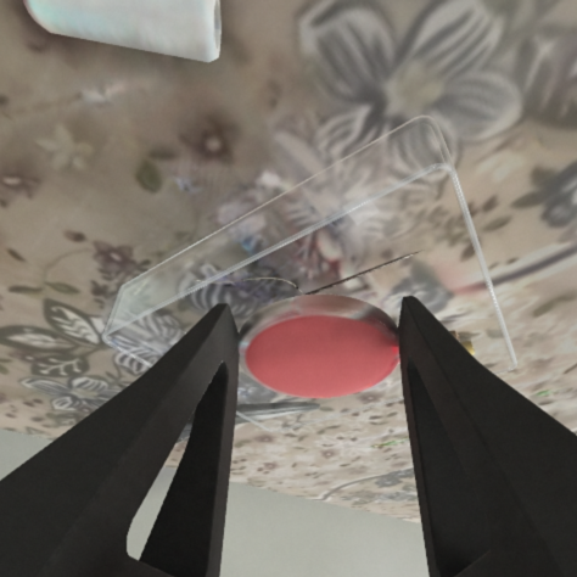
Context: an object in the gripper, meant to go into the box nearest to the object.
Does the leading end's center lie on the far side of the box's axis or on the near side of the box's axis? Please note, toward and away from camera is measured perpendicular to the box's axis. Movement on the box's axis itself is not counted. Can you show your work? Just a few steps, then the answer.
Leading end at (319,346), box at (323,354)
Gap along the axis ≈ 2.1 mm
Pushed straight in, it lands at (319,340)
Its miss has a component of 13.5 px to the near side
Scale that way ≈ 1.87 px/mm
Offset = 13.5 / 1.87 = 7.2 mm
=> Near side

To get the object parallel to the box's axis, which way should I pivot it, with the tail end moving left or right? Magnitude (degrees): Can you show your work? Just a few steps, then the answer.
Leading end at (319,346)
10 mm back along its center line: (320,375)
If it were straight, that would be at (319,375)
The difference has a component of 0.4 px right
At about 3.55 px/mm, that's 0.4 / 3.55 = 0.1 mm
Its tail end leans asin(0.1 / 10) = 1° that way, so its leading end points left
=> Left, 1 deg
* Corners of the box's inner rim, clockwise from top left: (100,337), (447,162), (516,367), (272,432)
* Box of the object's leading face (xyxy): [237, 291, 400, 385]
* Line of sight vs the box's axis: 56 deg
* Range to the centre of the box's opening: 12.1 cm
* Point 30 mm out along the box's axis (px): (325,445)
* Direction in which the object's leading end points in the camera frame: [-0.03, -0.83, 0.56]
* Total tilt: 1 deg
